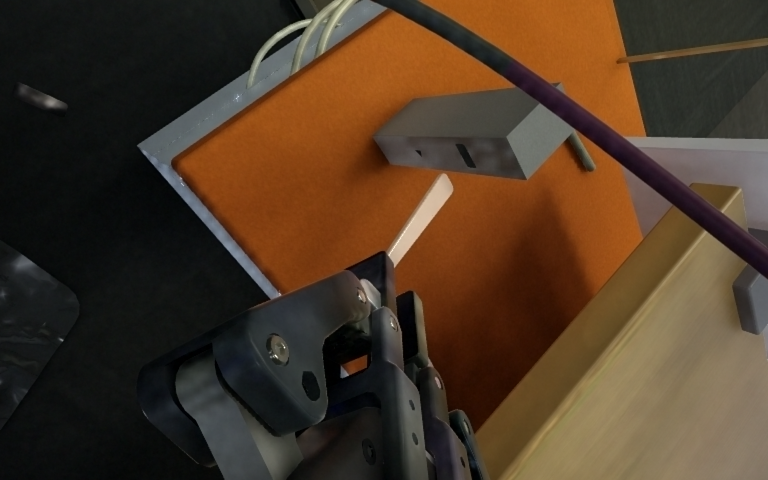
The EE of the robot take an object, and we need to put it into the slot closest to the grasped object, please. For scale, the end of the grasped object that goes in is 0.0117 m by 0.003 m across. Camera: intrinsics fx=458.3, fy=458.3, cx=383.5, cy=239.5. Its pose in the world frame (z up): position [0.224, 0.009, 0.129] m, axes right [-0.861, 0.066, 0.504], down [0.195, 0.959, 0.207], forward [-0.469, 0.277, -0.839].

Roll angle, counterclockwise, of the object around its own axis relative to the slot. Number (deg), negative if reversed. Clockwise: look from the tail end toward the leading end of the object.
1

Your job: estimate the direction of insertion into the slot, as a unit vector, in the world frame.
[-0.84, -0.54, 0.00]

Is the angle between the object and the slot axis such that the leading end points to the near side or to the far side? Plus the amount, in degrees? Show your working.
If it were straight, the object would be seen about 65° from end-on
It's seen about 47° from end-on
Its tail end leans 65 - 47 = 18° to the near side, so its leading end points to the far side
=> Far side, 18 degrees

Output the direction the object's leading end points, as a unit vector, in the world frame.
[-0.82, -0.46, -0.33]

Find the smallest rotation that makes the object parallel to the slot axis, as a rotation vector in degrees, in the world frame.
[-10, 16, 3]

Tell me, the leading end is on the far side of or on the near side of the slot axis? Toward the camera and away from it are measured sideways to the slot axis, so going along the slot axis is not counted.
Near side

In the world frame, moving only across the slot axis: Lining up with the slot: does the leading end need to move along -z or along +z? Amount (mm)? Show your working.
Move toward the bottom of the picture ≈ -2.6 mm, along [-0.46, 0.73, 0.50]
Move to the far side ≈ 10.2 mm, along [-0.27, 0.42, -0.87]
z: -2.6 × 0.5 + 10.2 × -0.87 = -10.2 mm
=> -z, 10.2 mm
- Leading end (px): (448, 180)
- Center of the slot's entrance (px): (465, 156)
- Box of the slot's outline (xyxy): [454, 143, 476, 168]
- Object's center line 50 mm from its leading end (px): (398, 248)
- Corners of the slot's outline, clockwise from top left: (454, 143), (463, 143), (476, 168), (467, 167)
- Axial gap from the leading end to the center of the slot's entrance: 22.1 mm
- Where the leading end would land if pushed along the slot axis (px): (476, 152)
